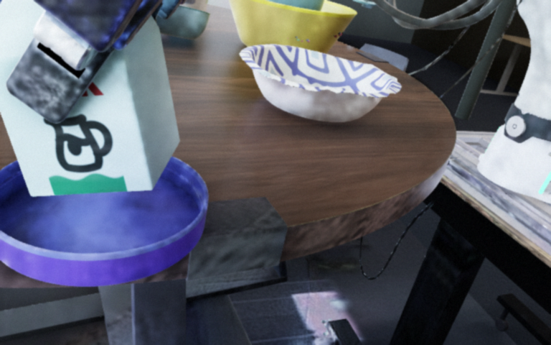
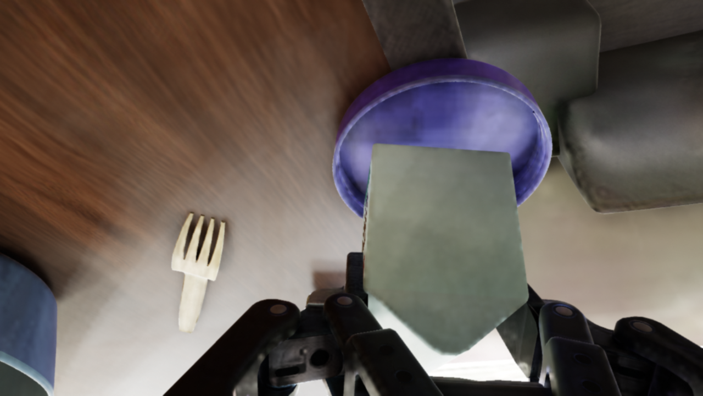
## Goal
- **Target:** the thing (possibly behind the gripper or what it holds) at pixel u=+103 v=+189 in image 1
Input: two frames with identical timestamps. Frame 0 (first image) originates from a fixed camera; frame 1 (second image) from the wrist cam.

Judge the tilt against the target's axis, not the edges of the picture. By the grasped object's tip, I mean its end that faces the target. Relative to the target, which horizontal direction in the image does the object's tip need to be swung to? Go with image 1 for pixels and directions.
Left
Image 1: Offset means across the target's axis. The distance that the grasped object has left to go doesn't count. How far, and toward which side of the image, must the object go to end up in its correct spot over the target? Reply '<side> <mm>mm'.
left 4.1mm
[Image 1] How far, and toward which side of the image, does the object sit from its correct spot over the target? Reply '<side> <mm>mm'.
right 4.1mm
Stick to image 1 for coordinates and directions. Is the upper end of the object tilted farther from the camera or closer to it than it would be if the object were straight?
farther
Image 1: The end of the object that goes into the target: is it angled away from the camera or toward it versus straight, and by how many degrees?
Toward the camera, 6°
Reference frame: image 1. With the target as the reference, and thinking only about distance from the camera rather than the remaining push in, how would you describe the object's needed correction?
Closer to the camera
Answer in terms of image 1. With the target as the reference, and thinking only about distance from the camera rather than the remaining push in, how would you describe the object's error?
Further from the camera than the target
